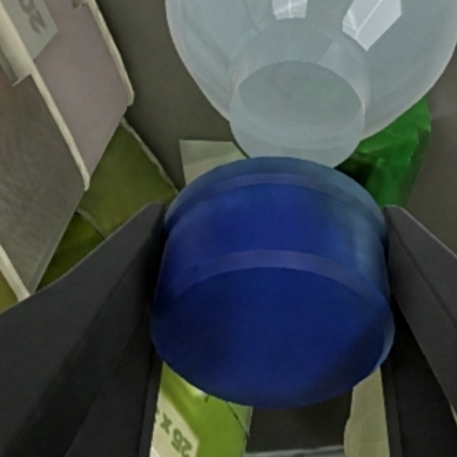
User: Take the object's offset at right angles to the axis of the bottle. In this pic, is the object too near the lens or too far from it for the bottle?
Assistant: Too far
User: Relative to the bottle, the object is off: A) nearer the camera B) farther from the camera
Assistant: B
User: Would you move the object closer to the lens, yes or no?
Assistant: Yes
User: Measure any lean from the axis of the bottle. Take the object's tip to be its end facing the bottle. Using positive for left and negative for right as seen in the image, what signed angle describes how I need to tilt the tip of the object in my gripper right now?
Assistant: -5°
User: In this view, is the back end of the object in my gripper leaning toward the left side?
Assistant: No
